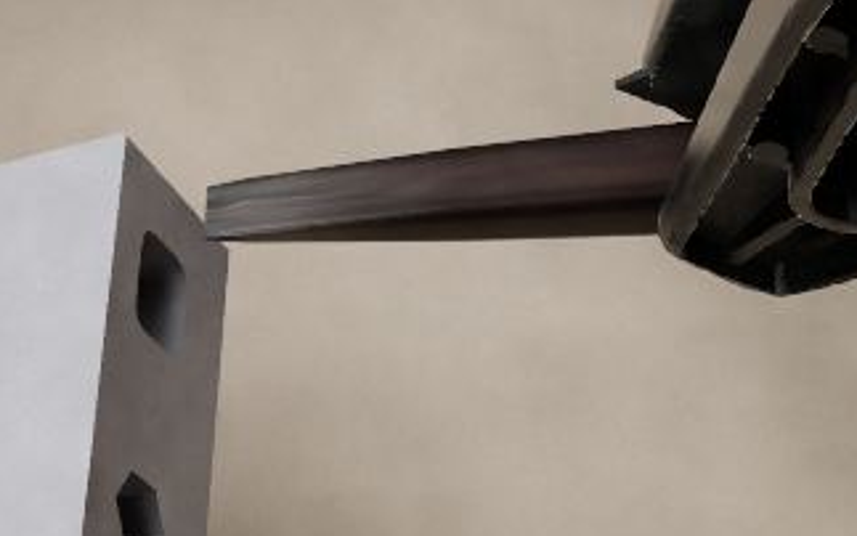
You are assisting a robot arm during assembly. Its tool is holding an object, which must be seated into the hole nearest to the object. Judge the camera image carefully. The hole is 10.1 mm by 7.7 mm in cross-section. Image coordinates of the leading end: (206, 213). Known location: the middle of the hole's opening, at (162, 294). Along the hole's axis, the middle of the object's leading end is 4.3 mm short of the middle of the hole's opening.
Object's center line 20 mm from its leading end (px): (429, 196)
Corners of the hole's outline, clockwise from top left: (144, 222), (188, 269), (179, 365), (133, 320)
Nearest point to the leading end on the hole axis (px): (204, 284)
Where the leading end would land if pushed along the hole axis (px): (164, 223)
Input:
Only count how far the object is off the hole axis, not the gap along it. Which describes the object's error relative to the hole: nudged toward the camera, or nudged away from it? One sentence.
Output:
It's nudged away from the camera.
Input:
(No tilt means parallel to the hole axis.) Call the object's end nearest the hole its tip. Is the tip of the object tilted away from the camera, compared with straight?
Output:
No
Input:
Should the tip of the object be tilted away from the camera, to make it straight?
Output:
Yes
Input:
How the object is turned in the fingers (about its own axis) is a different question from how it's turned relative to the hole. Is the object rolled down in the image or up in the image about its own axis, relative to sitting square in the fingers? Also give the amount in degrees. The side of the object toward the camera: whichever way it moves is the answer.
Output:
5 degrees down
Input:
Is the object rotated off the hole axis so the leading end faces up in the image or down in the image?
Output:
Up
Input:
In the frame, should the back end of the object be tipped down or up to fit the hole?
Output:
up
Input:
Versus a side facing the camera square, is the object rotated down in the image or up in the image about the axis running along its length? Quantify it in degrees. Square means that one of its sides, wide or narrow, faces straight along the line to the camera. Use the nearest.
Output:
31 degrees up
